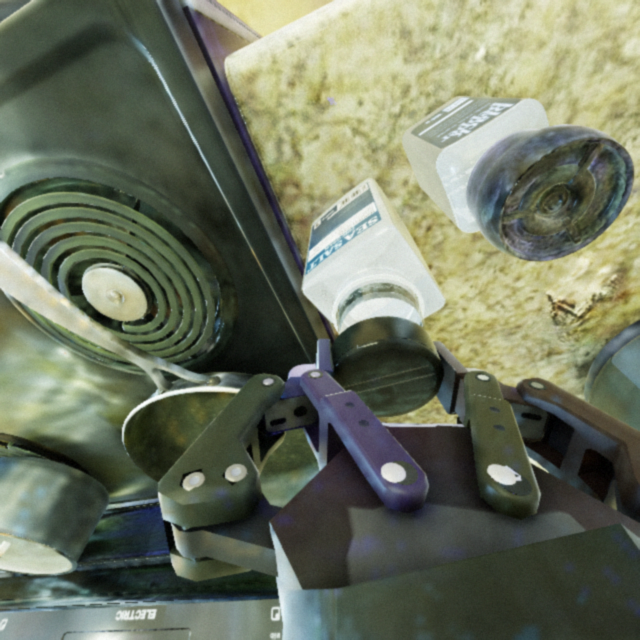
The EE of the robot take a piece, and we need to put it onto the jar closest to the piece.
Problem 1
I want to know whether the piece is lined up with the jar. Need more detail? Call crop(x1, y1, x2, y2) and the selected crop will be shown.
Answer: crop(280, 260, 470, 450)
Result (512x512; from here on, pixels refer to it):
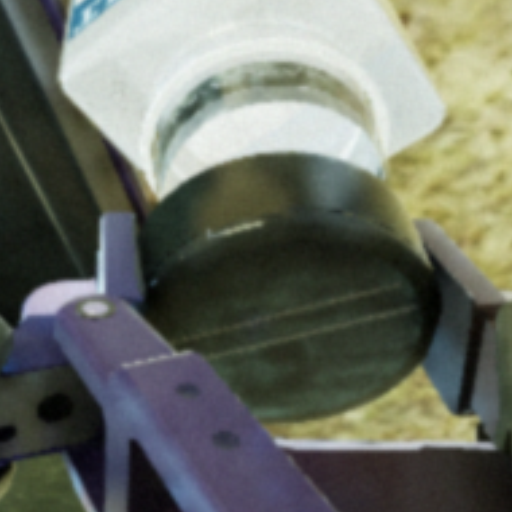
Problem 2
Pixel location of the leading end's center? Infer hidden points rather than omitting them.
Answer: [271, 260]
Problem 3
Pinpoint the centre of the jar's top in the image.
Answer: [272, 192]
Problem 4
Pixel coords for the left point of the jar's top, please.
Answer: [159, 212]
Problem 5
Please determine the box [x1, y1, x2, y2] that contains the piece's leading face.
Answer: [133, 149, 413, 351]
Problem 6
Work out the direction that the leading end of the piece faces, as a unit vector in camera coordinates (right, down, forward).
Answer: [0.02, -0.61, 0.80]
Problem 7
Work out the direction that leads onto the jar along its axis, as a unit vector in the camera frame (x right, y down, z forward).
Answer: [0.03, -0.60, 0.80]
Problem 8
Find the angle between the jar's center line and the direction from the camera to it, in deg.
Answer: 40
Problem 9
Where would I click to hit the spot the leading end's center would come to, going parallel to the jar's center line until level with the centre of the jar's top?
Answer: [260, 202]
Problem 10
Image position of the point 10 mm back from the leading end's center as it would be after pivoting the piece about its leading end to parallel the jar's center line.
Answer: [277, 297]
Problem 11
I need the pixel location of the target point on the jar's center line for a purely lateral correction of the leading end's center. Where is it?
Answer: [283, 249]
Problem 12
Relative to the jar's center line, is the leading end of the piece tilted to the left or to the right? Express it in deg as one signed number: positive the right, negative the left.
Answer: -1
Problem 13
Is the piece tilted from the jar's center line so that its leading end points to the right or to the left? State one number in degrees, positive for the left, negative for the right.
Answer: 1
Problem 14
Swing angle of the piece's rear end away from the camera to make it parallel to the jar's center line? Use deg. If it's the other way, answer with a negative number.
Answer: -1
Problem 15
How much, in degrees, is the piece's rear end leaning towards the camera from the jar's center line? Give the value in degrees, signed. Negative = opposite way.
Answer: -1
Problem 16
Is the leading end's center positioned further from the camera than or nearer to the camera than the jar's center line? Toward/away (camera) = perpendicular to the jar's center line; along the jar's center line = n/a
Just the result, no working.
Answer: further
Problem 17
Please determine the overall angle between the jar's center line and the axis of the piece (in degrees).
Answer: 1
